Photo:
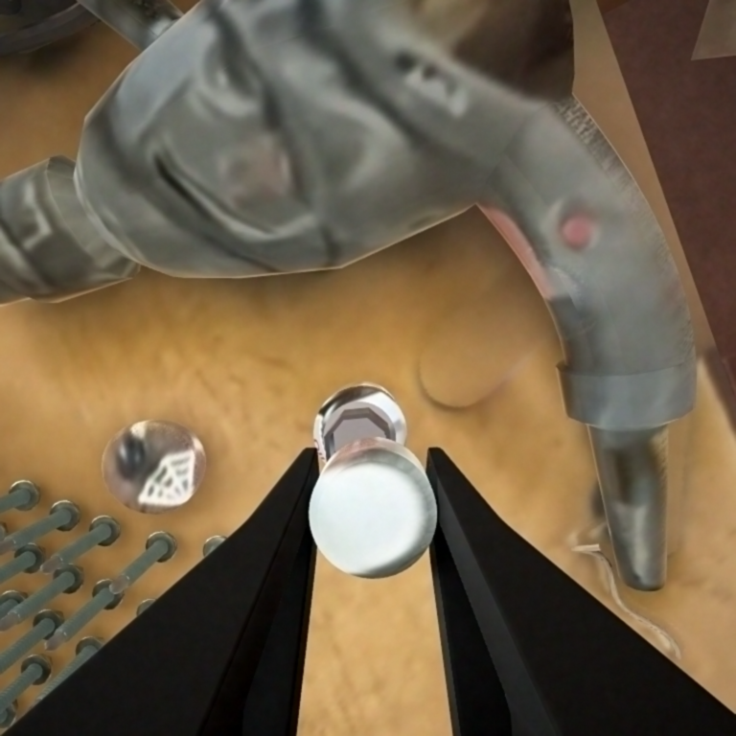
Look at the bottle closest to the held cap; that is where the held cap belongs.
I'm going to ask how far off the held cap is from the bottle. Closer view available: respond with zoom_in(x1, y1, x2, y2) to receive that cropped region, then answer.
zoom_in(190, 370, 440, 620)
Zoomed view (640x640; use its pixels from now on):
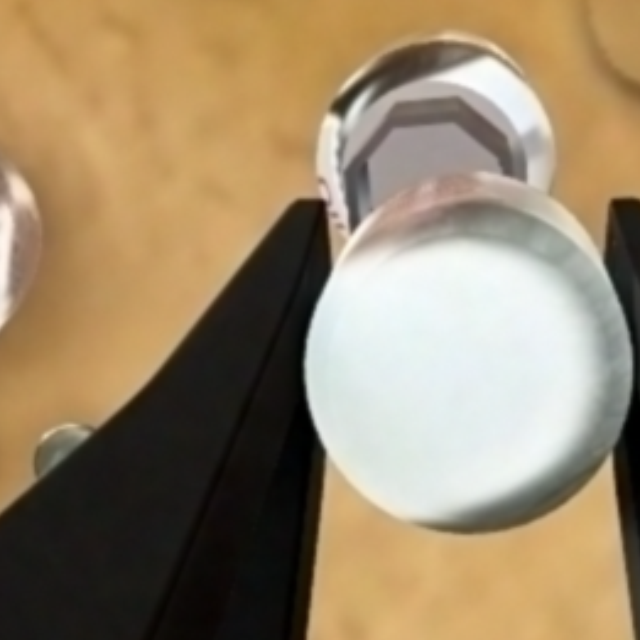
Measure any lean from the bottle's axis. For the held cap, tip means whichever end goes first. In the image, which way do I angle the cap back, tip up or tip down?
Tip up
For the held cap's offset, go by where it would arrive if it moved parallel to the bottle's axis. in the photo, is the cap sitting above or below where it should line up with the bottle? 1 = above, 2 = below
2
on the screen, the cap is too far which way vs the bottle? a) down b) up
a
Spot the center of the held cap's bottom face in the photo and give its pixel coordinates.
[470, 313]
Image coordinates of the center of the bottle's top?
[430, 197]
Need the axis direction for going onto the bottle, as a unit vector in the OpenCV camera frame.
[0.01, -0.02, 1.00]
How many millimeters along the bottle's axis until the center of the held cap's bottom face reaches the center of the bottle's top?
Hard to tell when looking along the axis: roughly 23 to 38 mm. A side view would settle it.
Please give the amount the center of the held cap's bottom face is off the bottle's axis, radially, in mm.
7 mm
